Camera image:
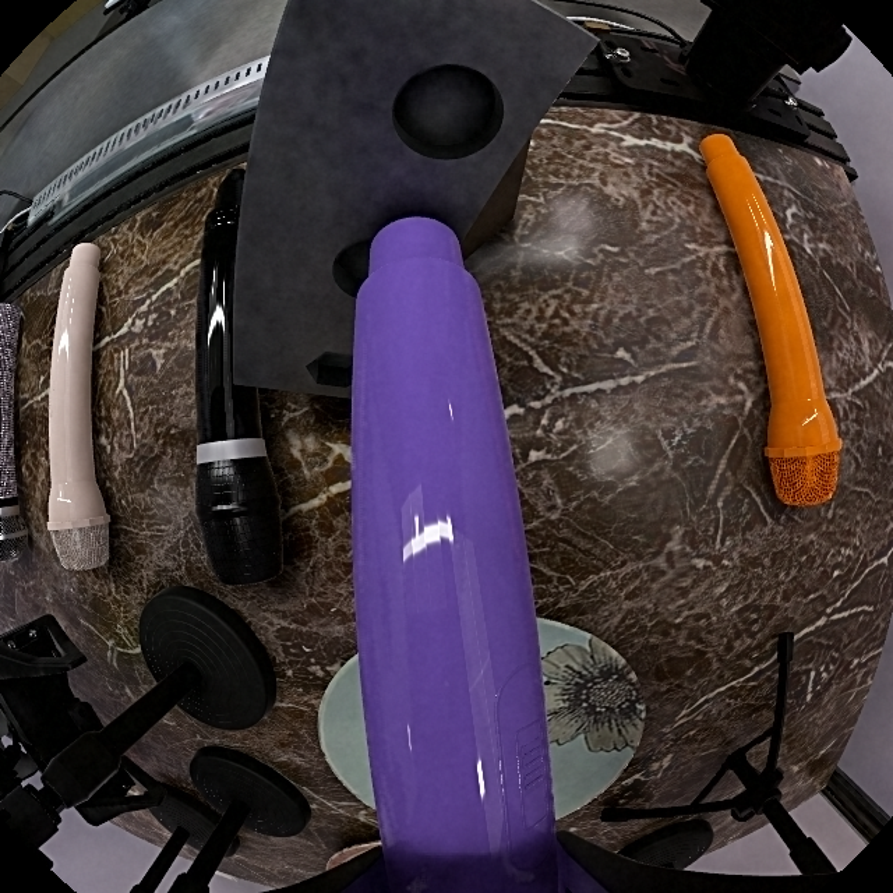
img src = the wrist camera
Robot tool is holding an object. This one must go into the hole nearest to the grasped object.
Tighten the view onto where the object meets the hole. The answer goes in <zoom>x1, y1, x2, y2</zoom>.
<zoom>130, 160, 670, 700</zoom>
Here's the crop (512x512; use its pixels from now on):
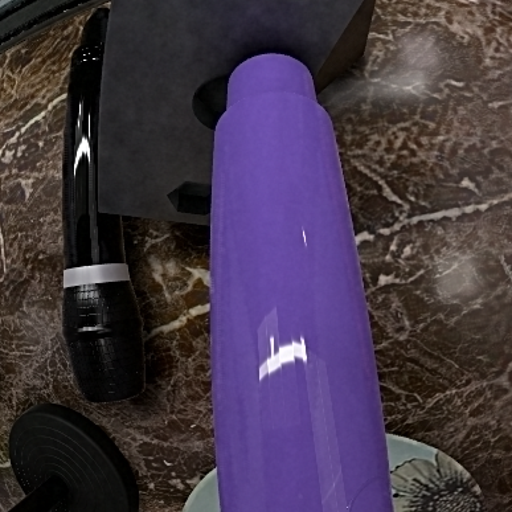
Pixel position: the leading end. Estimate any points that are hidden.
(270, 84)
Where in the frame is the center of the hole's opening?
(231, 104)
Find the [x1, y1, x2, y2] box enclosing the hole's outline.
[192, 72, 271, 133]
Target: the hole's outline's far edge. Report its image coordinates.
(234, 133)
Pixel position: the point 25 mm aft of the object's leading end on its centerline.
(274, 146)
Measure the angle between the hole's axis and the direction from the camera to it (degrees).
39
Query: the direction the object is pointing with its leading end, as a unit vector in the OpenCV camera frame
[-0.09, -0.93, 0.36]
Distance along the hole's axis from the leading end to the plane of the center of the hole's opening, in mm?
4.0 mm
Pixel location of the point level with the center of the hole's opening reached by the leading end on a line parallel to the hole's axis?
(269, 77)
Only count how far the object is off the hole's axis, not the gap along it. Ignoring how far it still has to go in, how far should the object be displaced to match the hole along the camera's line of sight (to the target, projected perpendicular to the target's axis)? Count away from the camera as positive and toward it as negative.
+10.6 mm
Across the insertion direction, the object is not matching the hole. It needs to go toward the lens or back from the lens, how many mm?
Back from the lens, 10.6 mm.
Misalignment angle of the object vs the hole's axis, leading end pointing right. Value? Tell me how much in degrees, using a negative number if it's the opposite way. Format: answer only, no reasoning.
0
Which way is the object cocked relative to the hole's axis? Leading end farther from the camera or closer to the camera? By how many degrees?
4° closer
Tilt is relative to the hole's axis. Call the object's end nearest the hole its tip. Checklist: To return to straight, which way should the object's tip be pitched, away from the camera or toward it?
The tip should be pitched 4° away from the camera.
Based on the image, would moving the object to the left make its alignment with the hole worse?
No
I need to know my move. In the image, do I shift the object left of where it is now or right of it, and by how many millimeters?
Left of it, 12.1 mm
